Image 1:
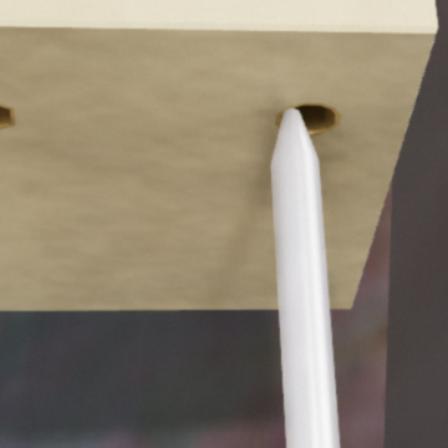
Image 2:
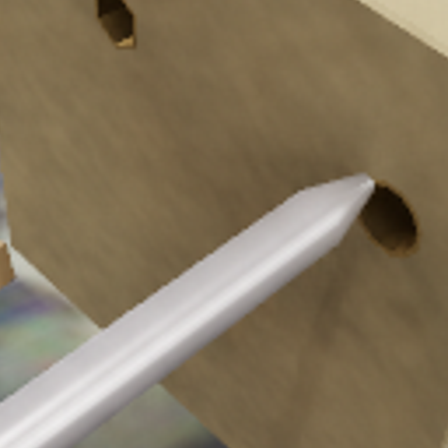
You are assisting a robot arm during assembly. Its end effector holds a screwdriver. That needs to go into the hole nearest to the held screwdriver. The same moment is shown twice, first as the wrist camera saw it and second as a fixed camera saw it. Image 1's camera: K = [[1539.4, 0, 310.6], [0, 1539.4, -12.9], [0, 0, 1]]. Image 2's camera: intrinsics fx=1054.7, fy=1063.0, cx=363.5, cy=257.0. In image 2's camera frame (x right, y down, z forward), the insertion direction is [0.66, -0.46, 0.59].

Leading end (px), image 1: (291, 112)
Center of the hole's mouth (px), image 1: (308, 119)
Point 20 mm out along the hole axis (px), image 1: (318, 286)
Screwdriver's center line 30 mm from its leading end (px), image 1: (308, 383)
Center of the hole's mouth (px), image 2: (387, 218)
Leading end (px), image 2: (366, 183)
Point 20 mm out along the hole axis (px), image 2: (206, 342)
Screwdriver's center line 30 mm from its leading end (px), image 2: (66, 402)
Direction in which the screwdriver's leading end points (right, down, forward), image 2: [0.66, -0.52, 0.55]
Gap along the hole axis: 0.9 mm
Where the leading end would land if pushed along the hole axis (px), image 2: (373, 178)
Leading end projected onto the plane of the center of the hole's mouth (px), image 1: (291, 105)
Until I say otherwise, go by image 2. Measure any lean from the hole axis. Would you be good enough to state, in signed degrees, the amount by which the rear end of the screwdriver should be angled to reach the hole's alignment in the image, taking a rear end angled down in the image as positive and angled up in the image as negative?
-3°
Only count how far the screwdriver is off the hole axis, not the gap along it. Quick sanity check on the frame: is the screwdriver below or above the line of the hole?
Above
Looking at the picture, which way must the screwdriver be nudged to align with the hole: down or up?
Down
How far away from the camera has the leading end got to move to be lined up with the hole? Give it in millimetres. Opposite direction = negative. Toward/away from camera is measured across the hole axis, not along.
1.4
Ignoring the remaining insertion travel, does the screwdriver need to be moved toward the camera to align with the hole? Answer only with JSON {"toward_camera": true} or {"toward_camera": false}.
{"toward_camera": false}
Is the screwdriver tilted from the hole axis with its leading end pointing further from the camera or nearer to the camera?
Nearer
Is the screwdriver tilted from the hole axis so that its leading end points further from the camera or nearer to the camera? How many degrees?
Nearer, 3 deg
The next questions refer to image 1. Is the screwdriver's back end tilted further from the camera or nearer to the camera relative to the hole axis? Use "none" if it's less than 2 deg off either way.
Further
